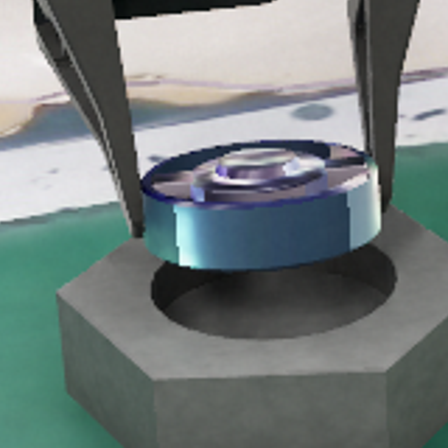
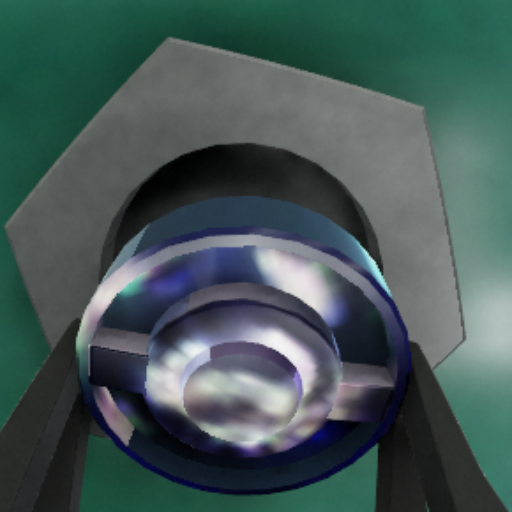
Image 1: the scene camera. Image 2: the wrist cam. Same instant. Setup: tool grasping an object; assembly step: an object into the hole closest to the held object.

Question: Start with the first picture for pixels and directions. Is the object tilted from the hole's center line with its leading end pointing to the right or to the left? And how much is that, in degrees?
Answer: 1 deg right
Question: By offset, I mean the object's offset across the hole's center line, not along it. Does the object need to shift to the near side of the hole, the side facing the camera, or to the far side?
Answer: near
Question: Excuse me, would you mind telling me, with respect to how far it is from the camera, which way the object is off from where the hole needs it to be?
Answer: Too far from the camera
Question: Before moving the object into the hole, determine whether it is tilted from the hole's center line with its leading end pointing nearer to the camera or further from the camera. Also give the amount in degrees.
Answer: 9 deg nearer
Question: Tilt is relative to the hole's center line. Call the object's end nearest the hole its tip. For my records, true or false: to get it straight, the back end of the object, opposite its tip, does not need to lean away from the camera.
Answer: True
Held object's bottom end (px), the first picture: x=262, y=237
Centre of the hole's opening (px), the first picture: x=273, y=281
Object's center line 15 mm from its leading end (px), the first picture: x=258, y=185
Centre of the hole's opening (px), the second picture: x=240, y=289
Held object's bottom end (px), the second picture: x=244, y=335
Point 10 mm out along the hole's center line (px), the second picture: x=240, y=304
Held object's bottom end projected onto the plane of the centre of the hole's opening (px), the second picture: x=244, y=318
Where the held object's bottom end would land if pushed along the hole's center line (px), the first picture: x=264, y=270
